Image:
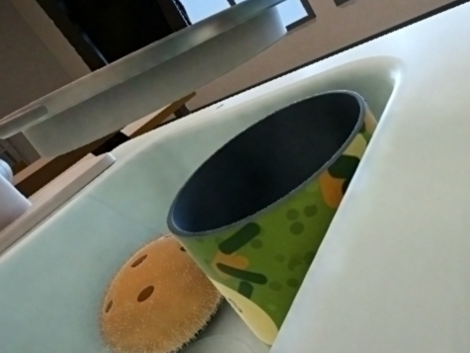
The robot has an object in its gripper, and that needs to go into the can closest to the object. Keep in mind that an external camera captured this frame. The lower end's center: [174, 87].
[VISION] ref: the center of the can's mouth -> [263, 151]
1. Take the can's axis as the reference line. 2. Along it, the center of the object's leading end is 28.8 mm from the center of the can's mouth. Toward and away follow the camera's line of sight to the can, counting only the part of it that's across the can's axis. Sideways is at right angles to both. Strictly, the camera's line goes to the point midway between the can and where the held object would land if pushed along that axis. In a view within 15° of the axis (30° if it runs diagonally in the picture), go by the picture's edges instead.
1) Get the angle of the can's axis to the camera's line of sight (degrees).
71°
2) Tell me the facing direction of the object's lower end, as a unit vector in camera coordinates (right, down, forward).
[0.42, 0.86, 0.28]
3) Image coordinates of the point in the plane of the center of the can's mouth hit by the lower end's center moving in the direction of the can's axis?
[241, 181]
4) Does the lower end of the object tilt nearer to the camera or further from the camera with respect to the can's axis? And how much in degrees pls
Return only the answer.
0°
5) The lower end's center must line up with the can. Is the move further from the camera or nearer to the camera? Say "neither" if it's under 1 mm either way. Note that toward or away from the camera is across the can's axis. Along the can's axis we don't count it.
Further
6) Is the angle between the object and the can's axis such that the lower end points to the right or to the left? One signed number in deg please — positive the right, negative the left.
-5
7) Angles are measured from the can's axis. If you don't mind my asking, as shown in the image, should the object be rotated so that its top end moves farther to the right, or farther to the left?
Its top end should move 5° farther to the left.
